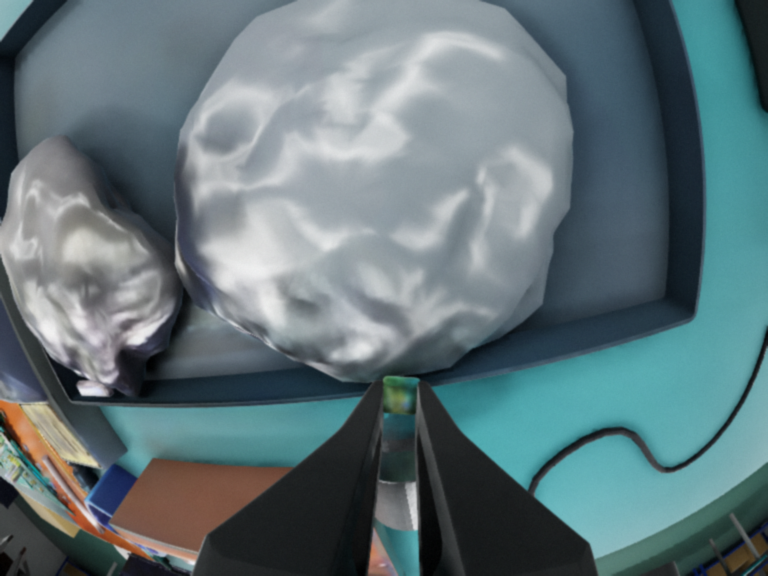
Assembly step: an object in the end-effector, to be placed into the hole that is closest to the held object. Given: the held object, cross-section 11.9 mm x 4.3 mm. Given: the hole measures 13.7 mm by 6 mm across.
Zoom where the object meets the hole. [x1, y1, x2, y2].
[360, 370, 470, 480]
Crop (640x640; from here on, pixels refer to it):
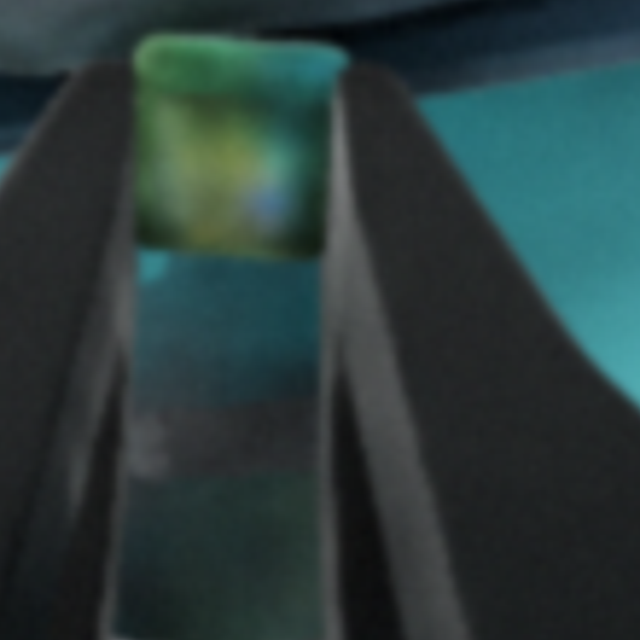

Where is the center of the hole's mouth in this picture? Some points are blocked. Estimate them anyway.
(240, 438)

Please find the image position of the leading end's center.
(228, 243)

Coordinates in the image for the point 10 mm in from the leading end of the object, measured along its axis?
(240, 105)

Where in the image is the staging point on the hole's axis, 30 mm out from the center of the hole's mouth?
(168, 35)

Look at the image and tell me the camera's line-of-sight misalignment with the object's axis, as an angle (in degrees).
49°

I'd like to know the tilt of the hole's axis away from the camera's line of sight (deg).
44°

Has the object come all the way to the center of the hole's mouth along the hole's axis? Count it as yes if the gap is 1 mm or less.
no

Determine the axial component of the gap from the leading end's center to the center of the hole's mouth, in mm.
12.5 mm

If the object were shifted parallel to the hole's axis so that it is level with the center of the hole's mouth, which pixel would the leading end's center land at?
(253, 394)

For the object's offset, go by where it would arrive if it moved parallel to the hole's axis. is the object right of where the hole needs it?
yes

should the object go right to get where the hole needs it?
no

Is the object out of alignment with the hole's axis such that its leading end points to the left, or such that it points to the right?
left

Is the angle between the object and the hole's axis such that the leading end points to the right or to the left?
left

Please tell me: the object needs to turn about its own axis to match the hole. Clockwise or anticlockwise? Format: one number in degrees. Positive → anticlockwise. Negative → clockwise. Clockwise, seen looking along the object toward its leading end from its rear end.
1

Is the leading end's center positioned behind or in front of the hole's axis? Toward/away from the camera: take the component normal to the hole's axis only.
behind

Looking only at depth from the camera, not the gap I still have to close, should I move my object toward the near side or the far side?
Toward the near side.
